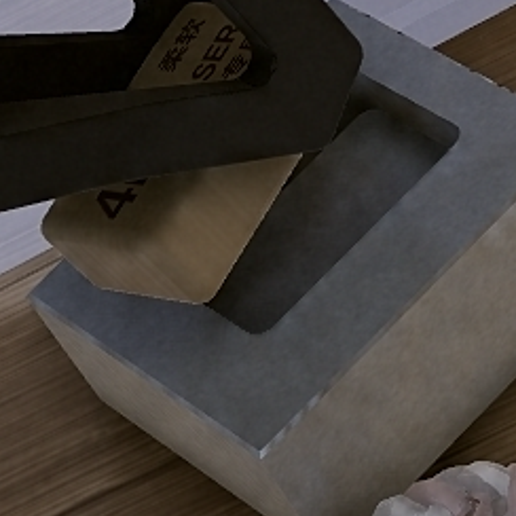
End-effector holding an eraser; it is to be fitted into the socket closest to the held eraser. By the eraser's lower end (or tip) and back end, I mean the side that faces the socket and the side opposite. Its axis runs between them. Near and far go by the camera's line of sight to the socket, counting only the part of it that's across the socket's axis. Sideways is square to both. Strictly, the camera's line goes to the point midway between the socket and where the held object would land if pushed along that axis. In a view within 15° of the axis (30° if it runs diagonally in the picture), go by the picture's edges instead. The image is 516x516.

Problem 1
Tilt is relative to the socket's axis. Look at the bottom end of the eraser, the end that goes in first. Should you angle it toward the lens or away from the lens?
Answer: away
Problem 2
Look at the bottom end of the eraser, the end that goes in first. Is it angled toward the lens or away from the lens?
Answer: toward
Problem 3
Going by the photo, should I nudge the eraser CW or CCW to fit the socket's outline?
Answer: Nudge it 13° CW.
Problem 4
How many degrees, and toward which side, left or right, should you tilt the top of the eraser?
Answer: 11 degrees, right
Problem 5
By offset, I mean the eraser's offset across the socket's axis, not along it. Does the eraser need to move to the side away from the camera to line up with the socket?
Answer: Yes
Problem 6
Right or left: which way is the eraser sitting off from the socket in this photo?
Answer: left
